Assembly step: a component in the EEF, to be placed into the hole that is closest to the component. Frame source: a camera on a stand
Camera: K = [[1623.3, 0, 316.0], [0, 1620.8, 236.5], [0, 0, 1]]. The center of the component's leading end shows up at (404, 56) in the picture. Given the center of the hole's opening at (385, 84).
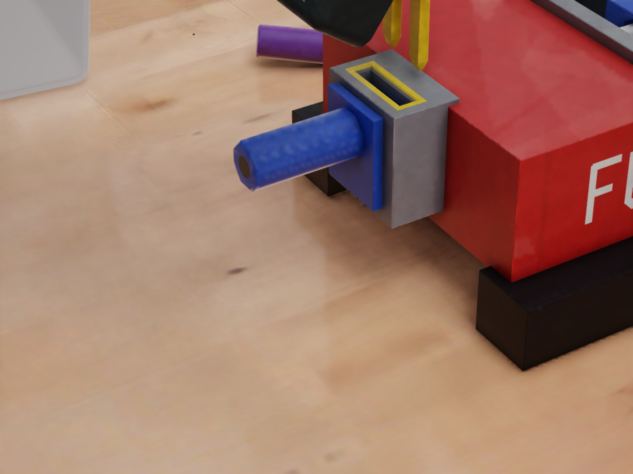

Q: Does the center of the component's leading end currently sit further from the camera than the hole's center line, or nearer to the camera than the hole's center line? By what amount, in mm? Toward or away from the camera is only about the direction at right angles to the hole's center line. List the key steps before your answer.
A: Leading end at (404, 56), hole at (385, 84)
Gap along the axis ≈ 3.4 mm
Pushed straight in, it lands at (404, 64)
Its miss has a component of 20.3 px further from the camera
Scale that way ≈ 1.39 px/mm
Offset = 20.3 / 1.39 = 14.6 mm
Answer: further, 14.6 mm
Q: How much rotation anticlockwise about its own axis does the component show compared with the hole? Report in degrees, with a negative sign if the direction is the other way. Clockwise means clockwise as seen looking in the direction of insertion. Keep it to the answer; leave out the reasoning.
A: -4
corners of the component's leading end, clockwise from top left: (384, 42), (390, 41), (425, 70), (418, 72)
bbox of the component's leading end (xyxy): [384, 41, 425, 72]
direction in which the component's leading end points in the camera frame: [0.01, 0.82, 0.57]
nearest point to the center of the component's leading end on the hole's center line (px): (385, 76)
